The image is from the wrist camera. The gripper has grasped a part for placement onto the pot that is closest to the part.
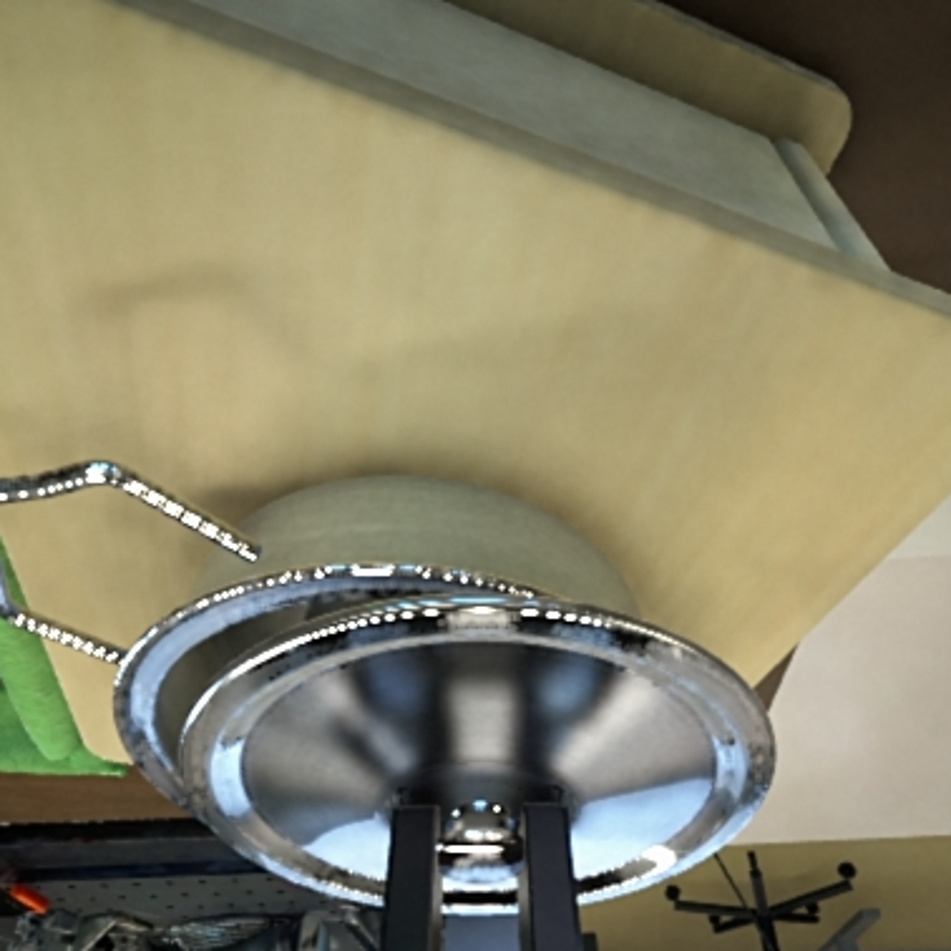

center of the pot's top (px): [414, 775]
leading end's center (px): [480, 797]
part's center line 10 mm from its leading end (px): [480, 849]
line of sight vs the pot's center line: 60.4°
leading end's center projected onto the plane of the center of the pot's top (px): [481, 774]
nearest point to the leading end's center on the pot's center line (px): [412, 798]
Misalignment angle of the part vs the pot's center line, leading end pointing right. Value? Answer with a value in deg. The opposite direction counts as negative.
-0.8
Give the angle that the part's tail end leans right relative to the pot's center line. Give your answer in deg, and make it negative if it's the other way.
0.8
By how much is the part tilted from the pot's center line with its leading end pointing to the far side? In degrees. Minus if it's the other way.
2.2
